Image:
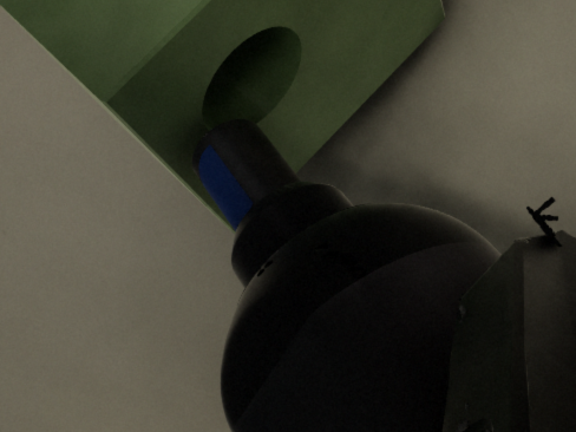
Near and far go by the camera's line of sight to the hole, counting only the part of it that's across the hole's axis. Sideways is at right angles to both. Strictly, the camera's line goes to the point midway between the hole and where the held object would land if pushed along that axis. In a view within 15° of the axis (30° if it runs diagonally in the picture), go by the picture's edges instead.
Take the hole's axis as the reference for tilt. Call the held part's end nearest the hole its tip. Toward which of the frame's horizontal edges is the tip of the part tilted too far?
Toward the top edge
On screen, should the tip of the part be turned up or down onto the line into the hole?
down
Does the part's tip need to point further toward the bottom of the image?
Yes
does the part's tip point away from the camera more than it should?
yes
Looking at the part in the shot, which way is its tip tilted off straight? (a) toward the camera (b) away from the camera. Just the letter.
b
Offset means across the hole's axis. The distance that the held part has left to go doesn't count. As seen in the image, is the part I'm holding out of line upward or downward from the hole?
downward
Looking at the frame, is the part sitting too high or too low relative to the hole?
Too low
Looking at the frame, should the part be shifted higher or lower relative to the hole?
Higher
